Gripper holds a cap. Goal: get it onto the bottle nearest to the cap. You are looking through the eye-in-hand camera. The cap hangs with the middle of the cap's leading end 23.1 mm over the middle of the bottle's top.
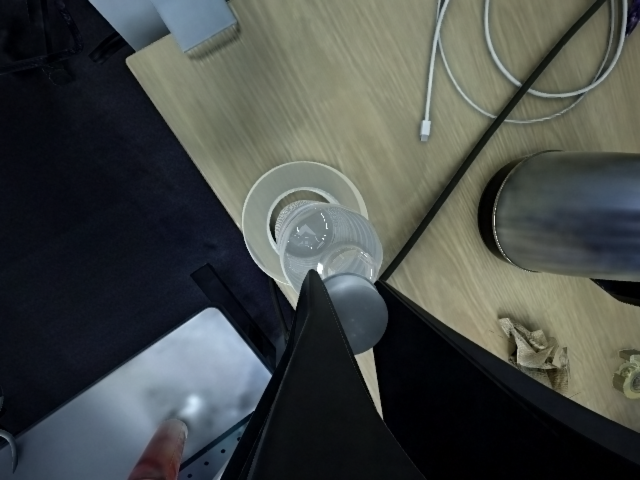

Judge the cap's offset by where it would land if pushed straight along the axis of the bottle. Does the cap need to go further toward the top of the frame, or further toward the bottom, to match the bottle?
Further toward the top
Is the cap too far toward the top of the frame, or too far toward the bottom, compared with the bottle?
Too far toward the bottom
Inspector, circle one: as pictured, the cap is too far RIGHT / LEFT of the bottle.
Left
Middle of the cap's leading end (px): (343, 307)
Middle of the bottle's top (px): (353, 276)
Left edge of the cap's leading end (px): (306, 310)
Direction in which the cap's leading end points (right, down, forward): [-0.18, -0.19, 0.97]
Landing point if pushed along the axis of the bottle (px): (331, 288)
